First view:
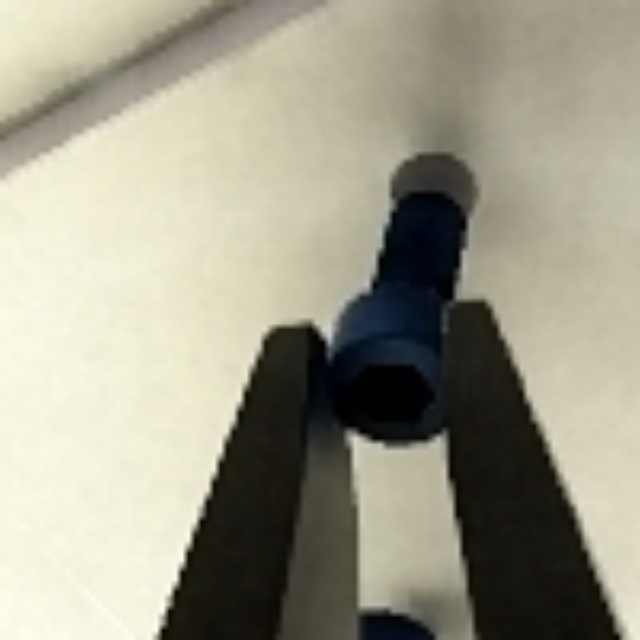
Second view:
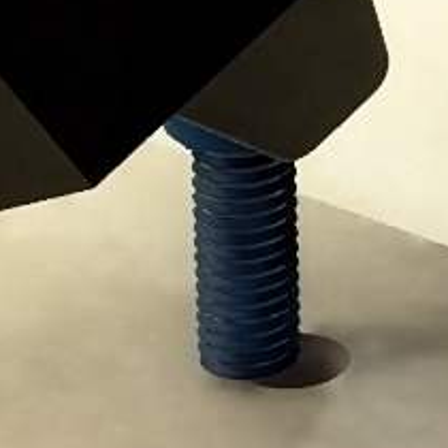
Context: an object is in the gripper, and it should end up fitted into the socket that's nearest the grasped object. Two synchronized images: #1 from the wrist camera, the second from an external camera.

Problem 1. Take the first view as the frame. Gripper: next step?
Move the object 3.4 mm to the near side. Then guide it straight in.
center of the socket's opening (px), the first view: (434, 191)
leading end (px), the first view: (428, 222)
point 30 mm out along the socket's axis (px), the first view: (397, 379)
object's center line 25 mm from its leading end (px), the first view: (396, 370)
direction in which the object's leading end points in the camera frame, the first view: [0.10, -0.54, 0.83]
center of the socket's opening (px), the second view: (292, 359)
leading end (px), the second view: (249, 356)
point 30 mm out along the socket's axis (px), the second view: (273, 12)
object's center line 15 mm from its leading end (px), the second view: (244, 184)
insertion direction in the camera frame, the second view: [0.03, 0.91, 0.42]
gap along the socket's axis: 0.7 mm
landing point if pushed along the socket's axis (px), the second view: (249, 364)
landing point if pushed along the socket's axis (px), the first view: (429, 218)
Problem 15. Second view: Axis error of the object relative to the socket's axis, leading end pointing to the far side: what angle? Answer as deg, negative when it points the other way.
-0.8
